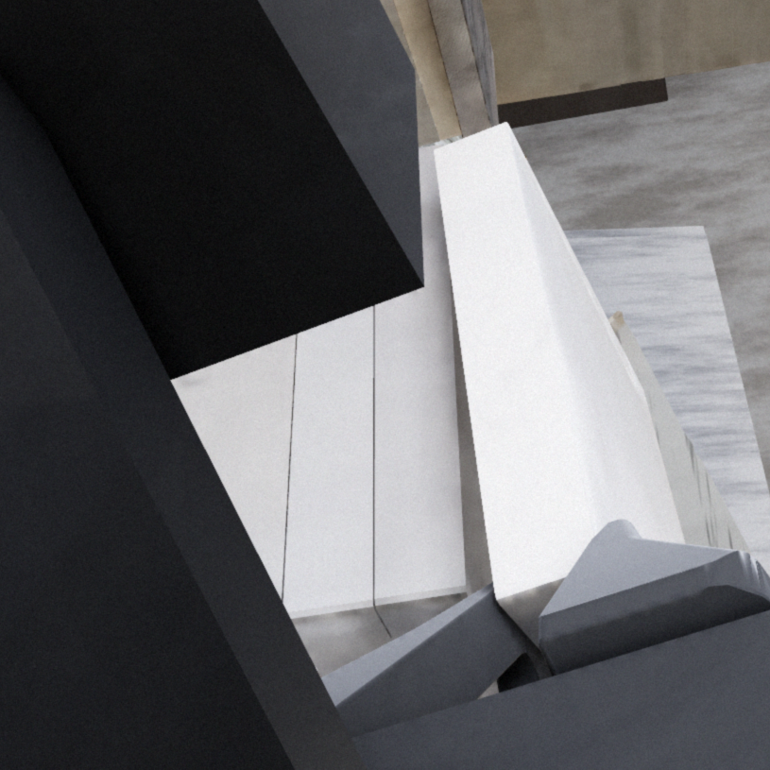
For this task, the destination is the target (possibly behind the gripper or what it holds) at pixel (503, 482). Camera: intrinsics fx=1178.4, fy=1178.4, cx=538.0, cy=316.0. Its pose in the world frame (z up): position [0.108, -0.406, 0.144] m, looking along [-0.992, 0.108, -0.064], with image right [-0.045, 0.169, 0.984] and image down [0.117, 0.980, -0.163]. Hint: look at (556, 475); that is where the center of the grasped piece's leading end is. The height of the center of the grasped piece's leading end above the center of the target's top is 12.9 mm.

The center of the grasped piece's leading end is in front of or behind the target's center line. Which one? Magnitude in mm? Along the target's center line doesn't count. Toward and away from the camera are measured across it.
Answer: 22.9 mm in front
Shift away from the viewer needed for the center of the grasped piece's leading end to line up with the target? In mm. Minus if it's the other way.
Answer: 22.9
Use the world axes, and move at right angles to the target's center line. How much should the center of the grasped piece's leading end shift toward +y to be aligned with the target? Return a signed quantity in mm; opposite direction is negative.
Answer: 5.4
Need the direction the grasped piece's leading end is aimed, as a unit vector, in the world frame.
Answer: [-0.07, 0.19, -0.98]
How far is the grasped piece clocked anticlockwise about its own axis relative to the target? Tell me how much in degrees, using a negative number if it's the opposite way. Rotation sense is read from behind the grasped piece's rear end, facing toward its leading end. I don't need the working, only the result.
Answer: -1
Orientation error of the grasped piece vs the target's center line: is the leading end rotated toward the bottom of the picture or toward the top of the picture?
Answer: down
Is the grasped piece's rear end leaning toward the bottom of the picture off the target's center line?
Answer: no
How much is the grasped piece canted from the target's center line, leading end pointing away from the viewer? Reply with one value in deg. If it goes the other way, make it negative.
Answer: 7
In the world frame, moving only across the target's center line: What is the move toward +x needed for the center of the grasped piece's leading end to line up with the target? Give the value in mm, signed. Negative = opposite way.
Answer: -22.3
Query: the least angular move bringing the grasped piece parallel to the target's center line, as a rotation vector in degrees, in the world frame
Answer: [-11, -4, 0]
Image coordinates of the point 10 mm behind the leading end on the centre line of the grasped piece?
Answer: (604, 459)
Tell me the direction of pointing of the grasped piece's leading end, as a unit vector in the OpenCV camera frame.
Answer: [-0.93, 0.33, 0.16]
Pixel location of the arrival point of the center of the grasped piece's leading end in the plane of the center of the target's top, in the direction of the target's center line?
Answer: (490, 485)
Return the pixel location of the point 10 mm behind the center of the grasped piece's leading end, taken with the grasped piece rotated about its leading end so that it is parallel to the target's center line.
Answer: (607, 467)
